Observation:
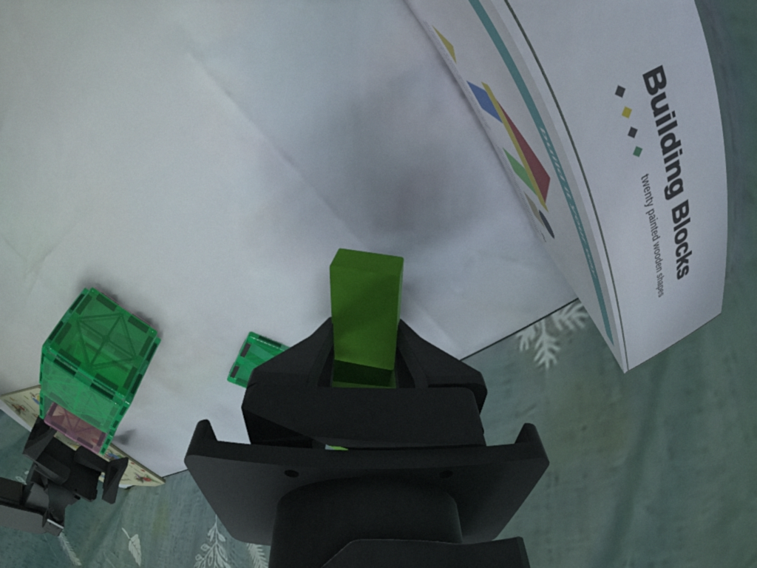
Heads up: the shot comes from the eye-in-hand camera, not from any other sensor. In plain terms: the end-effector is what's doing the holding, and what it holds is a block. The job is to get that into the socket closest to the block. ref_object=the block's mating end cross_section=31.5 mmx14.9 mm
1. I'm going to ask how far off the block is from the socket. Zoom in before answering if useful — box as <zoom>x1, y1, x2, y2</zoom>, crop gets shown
<zoom>240, 220, 470, 450</zoom>
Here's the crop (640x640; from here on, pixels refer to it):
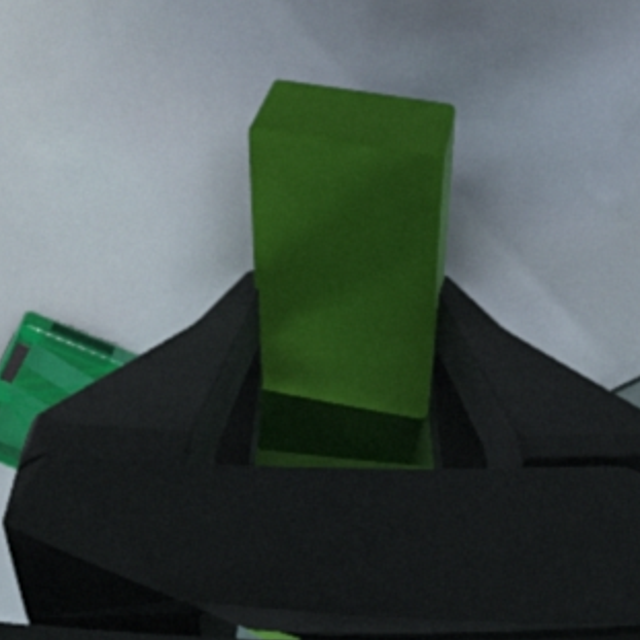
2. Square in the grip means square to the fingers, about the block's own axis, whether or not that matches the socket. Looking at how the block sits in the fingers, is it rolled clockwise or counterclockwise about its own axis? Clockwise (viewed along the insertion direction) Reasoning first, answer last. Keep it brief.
Across its leading end, its midline runs from [269, 361] to [431, 390]
Square in the fingers, that would run from [266, 373] to [432, 378]
So it's rolled about 12° clockwise
Final answer: clockwise
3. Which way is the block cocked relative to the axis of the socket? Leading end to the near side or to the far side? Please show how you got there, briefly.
Leading end at [349, 376]
50 mm back along its center line: [366, 159]
If it were straight, that would be at [402, 161]
The difference has a component of 5.1 px to the near side
At about 3.75 px/mm, that's 5.1 / 3.75 = 1.4 mm
Its back end leans asin(1.4 / 50) = 2° that way, so its leading end points to the far side
Final answer: far side
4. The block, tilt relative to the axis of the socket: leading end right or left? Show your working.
Leading end at [349, 376]
50 mm back along its center line: [366, 159]
If it were straight, that would be at [402, 161]
The difference has a component of 35.5 px left
At about 6.48 px/mm, that's 35.5 / 6.48 = 5.5 mm
Its back end leans asin(5.5 / 50) = 6° that way, so its leading end points right
Final answer: right
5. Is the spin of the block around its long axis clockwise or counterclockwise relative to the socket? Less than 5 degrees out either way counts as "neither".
clockwise
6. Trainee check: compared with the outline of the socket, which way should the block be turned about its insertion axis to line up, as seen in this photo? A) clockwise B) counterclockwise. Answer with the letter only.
B
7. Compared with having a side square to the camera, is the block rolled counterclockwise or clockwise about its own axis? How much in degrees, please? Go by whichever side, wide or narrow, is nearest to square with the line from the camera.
clockwise, 8 degrees
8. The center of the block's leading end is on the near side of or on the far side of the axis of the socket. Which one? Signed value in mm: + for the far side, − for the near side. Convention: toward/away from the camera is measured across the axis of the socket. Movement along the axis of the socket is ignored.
-10.0
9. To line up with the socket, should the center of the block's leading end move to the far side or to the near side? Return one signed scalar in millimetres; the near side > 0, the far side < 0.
-10.0
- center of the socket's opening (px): [348, 420]
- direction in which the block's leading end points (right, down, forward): [-0.07, 0.79, 0.61]
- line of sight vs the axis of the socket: 40 degrees
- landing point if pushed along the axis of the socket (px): [330, 454]
